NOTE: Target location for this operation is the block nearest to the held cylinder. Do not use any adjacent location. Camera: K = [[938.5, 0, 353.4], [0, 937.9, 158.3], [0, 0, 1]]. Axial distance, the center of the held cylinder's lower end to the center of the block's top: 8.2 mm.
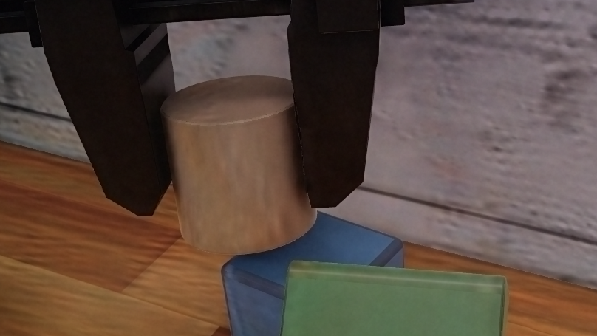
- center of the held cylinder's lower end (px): (249, 223)
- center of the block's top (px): (312, 251)
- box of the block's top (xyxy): [217, 201, 404, 311]
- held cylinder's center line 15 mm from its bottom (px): (240, 159)
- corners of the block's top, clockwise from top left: (217, 267), (295, 201), (404, 236), (332, 311)
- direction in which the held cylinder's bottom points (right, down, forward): [0.08, 0.92, 0.39]
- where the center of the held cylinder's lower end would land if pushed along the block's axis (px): (253, 253)
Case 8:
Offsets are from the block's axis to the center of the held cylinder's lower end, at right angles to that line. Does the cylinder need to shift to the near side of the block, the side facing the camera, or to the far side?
near
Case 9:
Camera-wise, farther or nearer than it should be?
Farther
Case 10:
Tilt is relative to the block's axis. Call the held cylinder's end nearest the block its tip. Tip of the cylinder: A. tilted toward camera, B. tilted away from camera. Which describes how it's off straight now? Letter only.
A
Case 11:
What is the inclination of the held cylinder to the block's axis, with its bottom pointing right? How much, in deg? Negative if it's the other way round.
0
